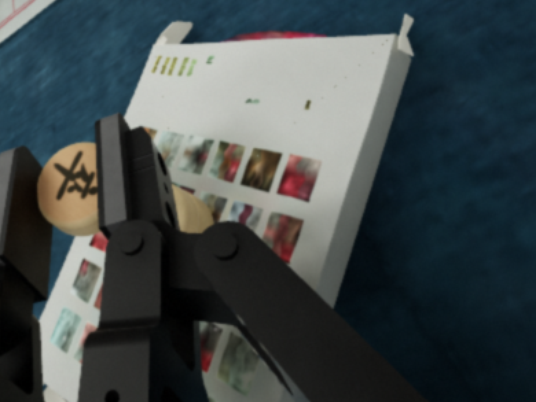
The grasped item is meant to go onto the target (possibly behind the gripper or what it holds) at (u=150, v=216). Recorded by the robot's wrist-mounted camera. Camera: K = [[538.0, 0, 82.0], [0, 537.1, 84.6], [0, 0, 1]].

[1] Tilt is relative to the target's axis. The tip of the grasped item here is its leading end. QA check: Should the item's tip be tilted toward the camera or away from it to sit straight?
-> The tip should be tilted 13° toward the camera.

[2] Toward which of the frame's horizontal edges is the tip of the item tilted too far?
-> Toward the bottom edge

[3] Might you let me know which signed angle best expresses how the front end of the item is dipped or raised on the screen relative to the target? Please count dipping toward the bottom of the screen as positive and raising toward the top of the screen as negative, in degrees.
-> +10°

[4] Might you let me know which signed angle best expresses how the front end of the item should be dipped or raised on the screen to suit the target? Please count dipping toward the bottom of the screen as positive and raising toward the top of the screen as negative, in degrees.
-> -10°

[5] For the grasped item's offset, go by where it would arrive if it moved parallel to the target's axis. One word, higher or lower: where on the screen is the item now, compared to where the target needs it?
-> lower
